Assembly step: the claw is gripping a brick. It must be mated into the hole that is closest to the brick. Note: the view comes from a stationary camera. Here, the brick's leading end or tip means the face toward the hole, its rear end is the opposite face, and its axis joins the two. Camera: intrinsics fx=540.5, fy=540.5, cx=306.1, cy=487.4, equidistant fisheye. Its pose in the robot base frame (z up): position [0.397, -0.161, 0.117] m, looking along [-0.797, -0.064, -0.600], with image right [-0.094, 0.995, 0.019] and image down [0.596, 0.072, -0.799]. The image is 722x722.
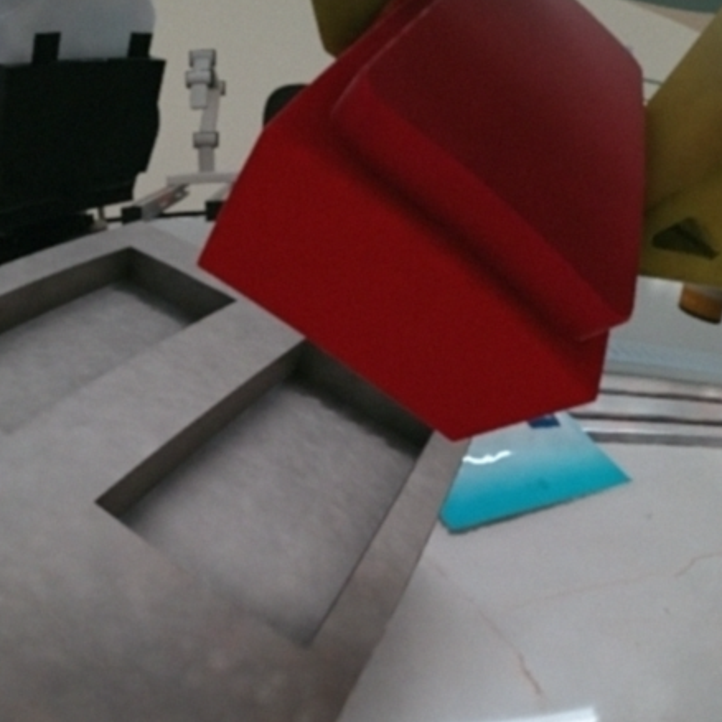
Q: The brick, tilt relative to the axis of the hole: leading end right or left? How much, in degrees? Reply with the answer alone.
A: left, 17 degrees
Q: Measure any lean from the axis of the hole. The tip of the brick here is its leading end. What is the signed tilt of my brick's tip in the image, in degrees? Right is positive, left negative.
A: -17°
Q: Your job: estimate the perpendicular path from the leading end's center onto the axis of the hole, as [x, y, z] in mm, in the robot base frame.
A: [-0.1, -0.2, 0.1]
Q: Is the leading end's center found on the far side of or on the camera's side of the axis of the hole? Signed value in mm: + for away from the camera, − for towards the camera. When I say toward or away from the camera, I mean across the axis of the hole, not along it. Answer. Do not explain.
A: 0
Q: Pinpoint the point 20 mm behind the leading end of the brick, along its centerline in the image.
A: (536, 84)
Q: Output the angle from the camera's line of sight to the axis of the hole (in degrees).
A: 50 degrees
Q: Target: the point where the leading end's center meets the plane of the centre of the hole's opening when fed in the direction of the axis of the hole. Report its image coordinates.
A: (307, 449)
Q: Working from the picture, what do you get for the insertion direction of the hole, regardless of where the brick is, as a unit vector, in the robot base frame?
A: [-0.13, -0.31, -0.94]
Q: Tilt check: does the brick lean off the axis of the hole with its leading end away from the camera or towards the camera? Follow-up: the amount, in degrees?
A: away, 31 degrees
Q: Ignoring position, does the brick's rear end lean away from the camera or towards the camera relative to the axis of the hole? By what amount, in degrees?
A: towards, 31 degrees
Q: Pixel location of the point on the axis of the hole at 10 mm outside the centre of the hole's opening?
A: (325, 406)
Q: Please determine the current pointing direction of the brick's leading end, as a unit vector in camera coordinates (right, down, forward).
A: [-0.39, 0.11, 0.91]
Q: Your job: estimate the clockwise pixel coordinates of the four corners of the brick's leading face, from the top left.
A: (409, 26), (553, 145), (453, 444), (193, 265)
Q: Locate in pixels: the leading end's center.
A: (433, 175)
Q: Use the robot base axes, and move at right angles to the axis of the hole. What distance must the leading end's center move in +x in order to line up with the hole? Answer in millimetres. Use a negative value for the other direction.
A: 0
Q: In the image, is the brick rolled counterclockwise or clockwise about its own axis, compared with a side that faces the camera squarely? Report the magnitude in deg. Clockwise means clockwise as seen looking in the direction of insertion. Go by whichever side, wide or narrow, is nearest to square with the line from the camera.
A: counterclockwise, 10 degrees
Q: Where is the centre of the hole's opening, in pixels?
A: (306, 449)
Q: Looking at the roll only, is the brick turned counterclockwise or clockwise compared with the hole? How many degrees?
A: counterclockwise, 14 degrees
